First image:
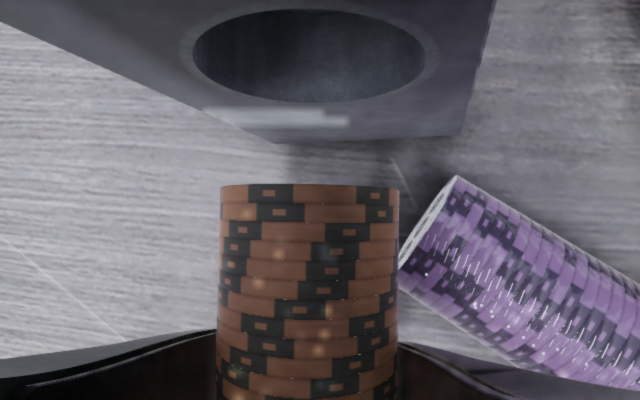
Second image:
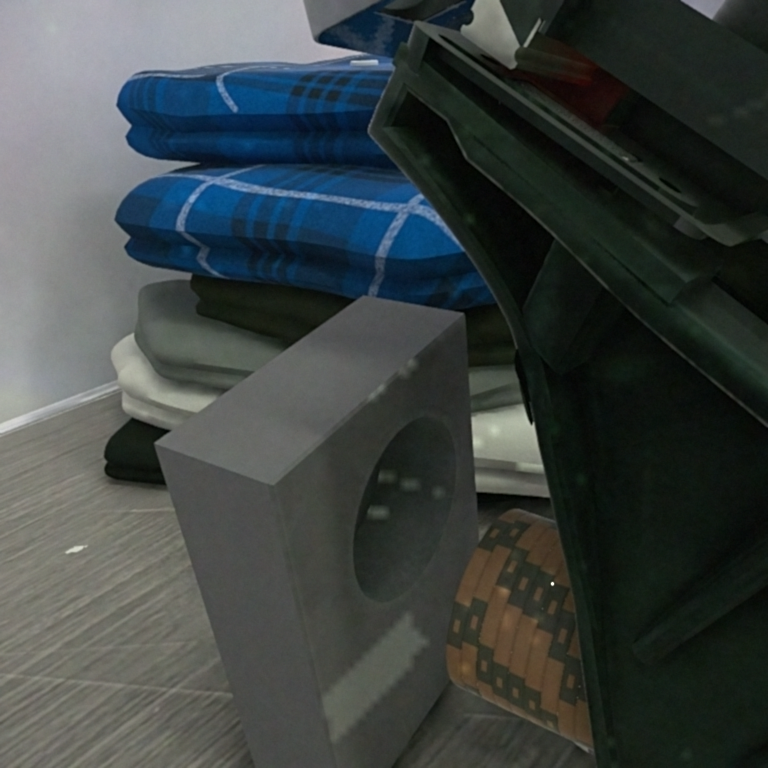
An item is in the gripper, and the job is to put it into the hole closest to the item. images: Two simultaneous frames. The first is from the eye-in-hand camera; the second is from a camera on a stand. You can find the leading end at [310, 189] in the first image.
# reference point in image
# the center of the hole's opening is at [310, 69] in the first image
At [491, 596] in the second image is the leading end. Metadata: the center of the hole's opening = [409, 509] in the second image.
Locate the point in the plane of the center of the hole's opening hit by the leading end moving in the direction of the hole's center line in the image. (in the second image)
[405, 563]
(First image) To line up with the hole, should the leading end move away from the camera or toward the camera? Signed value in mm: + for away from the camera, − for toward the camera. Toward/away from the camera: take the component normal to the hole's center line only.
-14
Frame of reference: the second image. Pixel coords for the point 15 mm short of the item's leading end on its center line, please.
[557, 623]
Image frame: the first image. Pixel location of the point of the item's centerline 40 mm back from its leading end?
[306, 370]
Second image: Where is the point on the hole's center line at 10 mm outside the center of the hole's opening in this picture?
[448, 522]
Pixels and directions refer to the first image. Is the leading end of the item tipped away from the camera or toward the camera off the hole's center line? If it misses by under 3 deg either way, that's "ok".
ok
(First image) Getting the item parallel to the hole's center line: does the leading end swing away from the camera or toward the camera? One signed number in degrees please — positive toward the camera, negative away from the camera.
-1
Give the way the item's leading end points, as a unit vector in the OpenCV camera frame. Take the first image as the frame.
[0.02, -1.00, 0.03]
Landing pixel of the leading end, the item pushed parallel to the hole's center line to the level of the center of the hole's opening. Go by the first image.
[311, 92]
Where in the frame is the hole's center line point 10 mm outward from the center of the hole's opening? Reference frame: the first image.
[309, 121]
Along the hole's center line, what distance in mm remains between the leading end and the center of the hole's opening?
22 mm
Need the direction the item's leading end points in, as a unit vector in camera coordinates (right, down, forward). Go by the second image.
[-0.82, -0.22, 0.52]
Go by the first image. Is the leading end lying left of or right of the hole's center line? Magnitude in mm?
0 mm
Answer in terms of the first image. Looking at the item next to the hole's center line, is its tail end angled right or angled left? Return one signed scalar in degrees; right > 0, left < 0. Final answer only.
0
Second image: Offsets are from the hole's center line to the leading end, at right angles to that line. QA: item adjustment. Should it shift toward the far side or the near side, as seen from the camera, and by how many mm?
Near side, 7 mm
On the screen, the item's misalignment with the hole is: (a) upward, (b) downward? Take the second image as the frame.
(b) downward
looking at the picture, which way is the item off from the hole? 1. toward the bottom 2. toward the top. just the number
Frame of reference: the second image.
1
